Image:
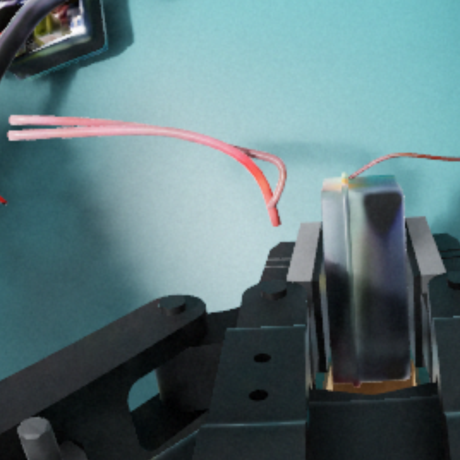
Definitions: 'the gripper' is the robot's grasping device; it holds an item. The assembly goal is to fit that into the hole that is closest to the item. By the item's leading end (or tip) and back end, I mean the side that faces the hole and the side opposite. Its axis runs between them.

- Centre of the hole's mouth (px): [371, 390]
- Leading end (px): [369, 367]
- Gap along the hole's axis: 4 mm
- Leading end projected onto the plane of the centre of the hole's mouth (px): [370, 379]
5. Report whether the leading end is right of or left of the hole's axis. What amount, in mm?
0 mm
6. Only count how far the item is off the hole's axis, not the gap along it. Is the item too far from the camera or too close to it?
Too far from the camera, by 5 mm.
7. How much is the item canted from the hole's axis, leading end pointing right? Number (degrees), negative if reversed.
0.2
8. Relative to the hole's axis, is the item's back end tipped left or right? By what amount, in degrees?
0.2° left
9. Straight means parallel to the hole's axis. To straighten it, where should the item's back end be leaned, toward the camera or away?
It should be leaned toward the camera.
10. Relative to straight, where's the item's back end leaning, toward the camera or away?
It's leaning away from the camera.
